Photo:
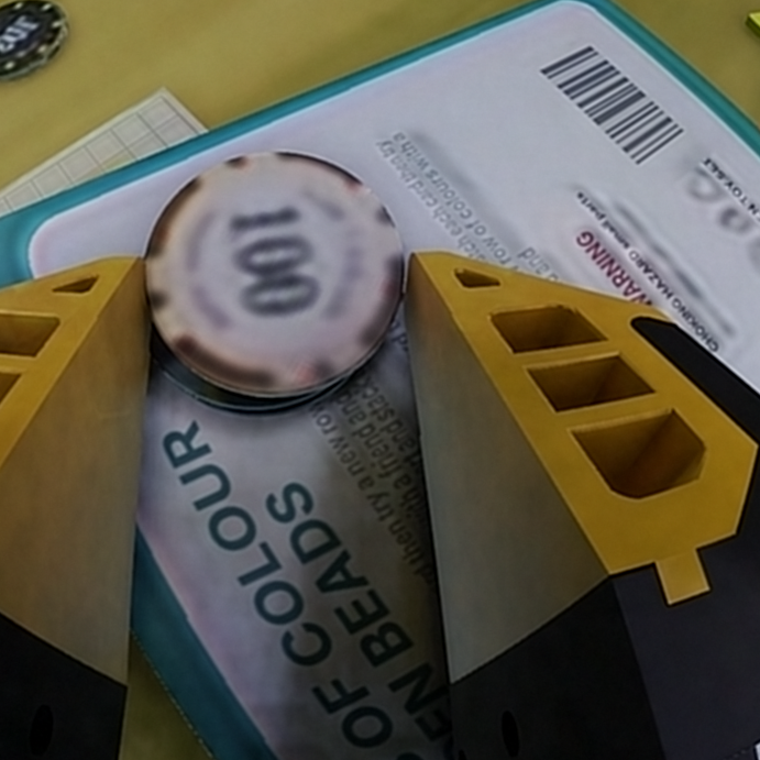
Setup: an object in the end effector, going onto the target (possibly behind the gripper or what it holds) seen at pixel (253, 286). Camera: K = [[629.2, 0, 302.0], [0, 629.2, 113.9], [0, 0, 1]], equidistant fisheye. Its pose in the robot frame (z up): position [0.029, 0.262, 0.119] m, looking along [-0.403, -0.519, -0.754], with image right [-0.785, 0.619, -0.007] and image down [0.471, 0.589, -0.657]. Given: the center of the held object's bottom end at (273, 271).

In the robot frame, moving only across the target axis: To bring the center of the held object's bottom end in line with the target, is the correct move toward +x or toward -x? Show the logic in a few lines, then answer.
Move to the right ≈ -3.5 mm, along [-0.87, 0.49, 0.00]
Move further from the camera ≈ 0.2 mm, along [-0.49, -0.87, 0.00]
x: -3.5 × -0.87 + 0.2 × -0.49 = 2.9 mm
Answer: +x

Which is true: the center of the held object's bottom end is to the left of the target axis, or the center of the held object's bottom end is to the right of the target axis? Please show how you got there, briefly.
Lower end at (273, 271), target at (253, 286)
Gap along the axis ≈ 5.0 mm
Pushed straight on, it lands at (275, 284)
Its miss has a component of 21.4 px to the right
Scale that way ≈ 6.17 px/mm
Offset = 21.4 / 6.17 = 3.5 mm
Answer: right

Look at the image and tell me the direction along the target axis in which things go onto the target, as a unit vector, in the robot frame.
[0.00, 0.00, -1.00]

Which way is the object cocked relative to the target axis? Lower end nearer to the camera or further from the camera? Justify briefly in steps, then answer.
Lower end at (273, 271)
10 mm back along its center line: (270, 246)
If it were straight, that would be at (270, 239)
The difference has a component of 7.1 px nearer to the camera
At about 6.12 px/mm, that's 7.1 / 6.12 = 1.2 mm
Its top leans asin(1.2 / 10) = 7° that way, so its lower end points further from the camera
Answer: further

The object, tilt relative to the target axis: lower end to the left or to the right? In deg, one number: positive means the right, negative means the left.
+1

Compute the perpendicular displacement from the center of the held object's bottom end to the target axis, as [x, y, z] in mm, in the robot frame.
[2.9, -1.9, 0.0]
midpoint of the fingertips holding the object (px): (273, 280)
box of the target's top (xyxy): [133, 186, 377, 405]
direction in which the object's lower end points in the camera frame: [0.01, 0.56, 0.83]
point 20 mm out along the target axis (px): (243, 223)
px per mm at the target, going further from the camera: 5.5
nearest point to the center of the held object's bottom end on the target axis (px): (251, 272)
